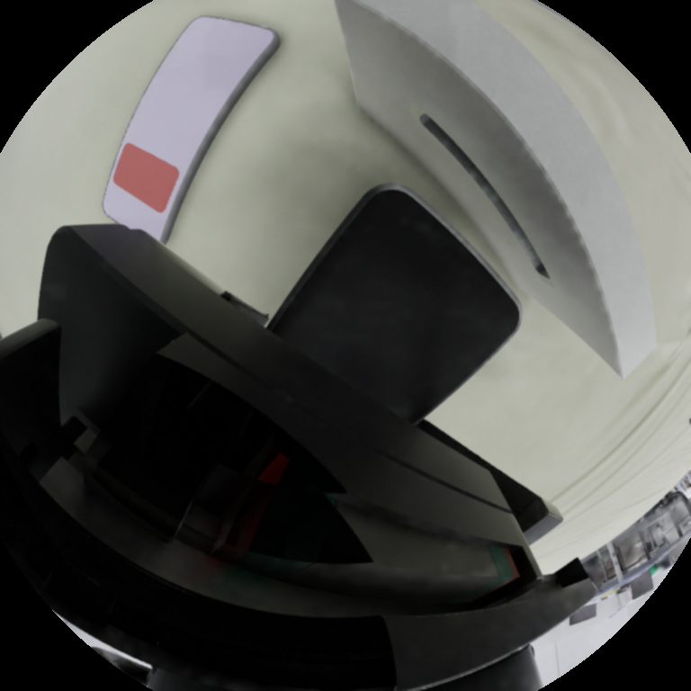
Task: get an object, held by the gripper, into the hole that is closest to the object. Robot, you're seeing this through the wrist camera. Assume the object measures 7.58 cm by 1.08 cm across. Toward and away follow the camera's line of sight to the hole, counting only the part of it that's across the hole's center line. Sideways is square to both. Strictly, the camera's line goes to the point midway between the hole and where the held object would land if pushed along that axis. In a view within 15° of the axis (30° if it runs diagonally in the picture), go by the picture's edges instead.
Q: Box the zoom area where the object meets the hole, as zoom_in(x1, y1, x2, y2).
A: zoom_in(270, 40, 650, 420)
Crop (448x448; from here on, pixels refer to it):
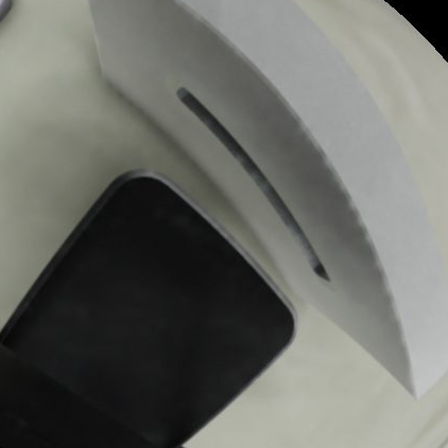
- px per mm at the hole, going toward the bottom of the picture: 3.3
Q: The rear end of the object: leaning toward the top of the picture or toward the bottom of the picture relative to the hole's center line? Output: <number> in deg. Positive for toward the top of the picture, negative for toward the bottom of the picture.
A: -7
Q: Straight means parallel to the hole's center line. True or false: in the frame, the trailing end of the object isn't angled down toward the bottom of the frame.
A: False
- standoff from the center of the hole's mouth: 19.6 mm
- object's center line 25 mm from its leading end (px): [181, 302]
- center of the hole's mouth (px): [264, 186]
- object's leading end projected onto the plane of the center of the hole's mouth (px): [282, 202]
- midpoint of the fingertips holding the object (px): [83, 404]
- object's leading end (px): [236, 241]
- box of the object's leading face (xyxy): [152, 164, 303, 315]
